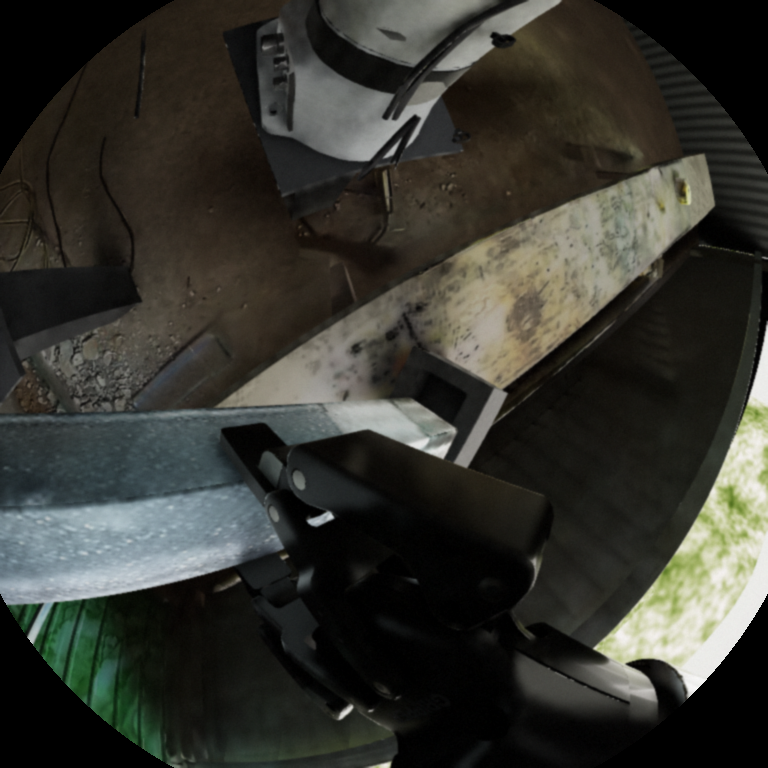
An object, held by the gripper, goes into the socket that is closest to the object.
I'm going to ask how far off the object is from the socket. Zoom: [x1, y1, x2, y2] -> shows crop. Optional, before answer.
[90, 230, 530, 670]
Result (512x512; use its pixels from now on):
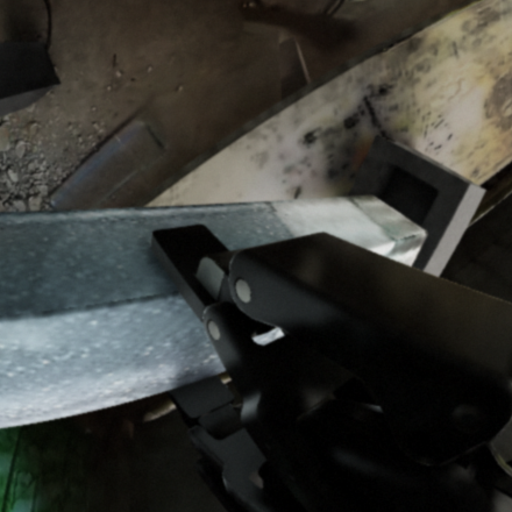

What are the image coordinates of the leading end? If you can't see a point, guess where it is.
(382, 246)

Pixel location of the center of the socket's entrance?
(394, 208)

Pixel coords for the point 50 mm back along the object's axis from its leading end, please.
(332, 259)

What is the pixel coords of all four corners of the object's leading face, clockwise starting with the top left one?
(370, 193), (429, 231), (394, 298), (342, 258)

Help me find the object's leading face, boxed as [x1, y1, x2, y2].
[342, 193, 429, 298]

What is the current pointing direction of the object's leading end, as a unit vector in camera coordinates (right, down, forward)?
[0.64, 0.00, 0.77]

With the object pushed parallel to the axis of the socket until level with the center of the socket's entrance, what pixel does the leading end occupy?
(400, 245)

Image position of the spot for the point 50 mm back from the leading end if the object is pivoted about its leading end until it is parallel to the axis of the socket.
(330, 247)

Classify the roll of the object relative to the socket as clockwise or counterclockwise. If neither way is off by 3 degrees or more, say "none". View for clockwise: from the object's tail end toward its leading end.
none

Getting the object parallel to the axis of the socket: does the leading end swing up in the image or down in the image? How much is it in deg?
down, 8.0 degrees

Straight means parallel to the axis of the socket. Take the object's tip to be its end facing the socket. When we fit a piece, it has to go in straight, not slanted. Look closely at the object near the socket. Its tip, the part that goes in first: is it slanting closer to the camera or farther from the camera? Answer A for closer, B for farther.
B

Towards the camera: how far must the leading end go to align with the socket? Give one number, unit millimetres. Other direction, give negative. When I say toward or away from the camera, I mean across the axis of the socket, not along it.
-7.1

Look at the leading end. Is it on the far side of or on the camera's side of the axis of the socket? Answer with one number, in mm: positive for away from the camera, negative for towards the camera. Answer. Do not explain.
-7.1
